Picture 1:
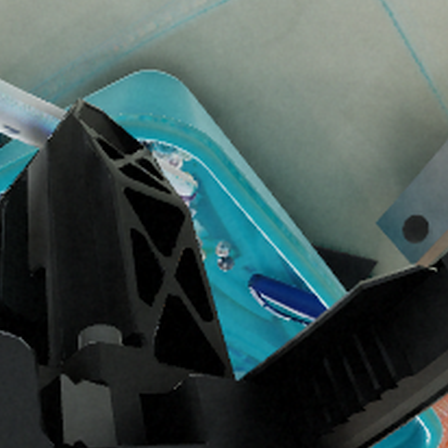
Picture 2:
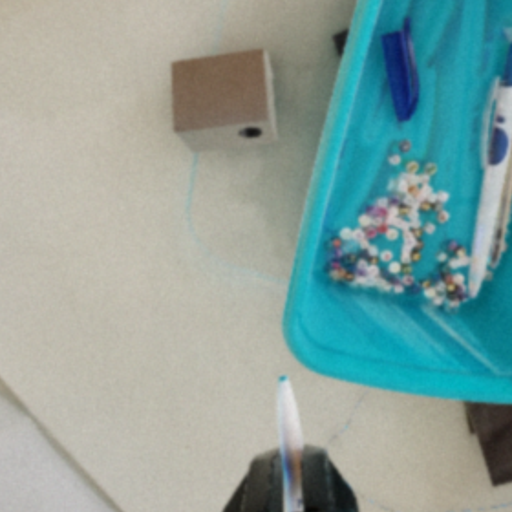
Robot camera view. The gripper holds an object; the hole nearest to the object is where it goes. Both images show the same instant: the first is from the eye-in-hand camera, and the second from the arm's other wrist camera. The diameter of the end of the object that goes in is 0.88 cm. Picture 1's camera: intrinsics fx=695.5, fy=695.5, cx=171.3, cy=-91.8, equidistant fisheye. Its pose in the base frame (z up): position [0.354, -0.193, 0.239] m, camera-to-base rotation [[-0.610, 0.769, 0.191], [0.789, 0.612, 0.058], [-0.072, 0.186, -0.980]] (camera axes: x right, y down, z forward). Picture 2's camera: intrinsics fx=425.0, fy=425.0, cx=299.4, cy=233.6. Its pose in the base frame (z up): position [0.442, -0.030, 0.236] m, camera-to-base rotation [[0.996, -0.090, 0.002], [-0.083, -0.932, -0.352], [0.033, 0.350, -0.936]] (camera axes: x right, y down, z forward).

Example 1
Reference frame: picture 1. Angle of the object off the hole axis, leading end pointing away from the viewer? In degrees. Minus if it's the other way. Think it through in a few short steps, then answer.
Leading end at (193, 188)
30 mm back along its center line: (86, 144)
If it were straight, that would be at (94, 165)
The difference has a component of 16.0 px away from the viewer
At about 2.83 px/mm, that's 16.0 / 2.83 = 5.7 mm
Its rear end leans asin(5.7 / 30) = 11° that way, so its leading end points toward the viewer
Final answer: -11
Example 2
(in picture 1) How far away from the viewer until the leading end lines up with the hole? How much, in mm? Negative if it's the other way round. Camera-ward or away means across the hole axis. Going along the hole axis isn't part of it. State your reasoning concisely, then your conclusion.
Picture 1: leading end at (193, 188), hole at (415, 229)
Picture 2: leading end at (282, 375), hole at (250, 132)
Let g be the gap along the axis, d the offset away from picture 1's camera, and s the offset downward in picture 1
s ≈ -0.4 mm
In picture 1 it looks 52.1 mm out along the axis: 0.45 g + 0.89 d = 52.1
In picture 2 it looks 92.6 mm out along the axis: 0.9 g + 0.3 d - 0.31 s = 92.6
Solving: g = 100.1 mm, d = 7.9 mm
Final answer: -7.9
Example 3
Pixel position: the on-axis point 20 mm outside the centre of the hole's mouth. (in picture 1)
(387, 225)
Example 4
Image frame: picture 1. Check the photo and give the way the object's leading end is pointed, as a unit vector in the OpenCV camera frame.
[0.78, 0.50, 0.37]
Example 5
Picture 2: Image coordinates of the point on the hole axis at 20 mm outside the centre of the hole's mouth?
(253, 177)
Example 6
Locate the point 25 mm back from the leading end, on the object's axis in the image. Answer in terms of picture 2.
(289, 438)
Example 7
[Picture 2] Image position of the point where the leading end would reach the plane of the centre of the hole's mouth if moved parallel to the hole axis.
(264, 138)
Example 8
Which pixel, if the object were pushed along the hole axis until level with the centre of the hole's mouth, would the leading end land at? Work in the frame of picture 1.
(394, 224)
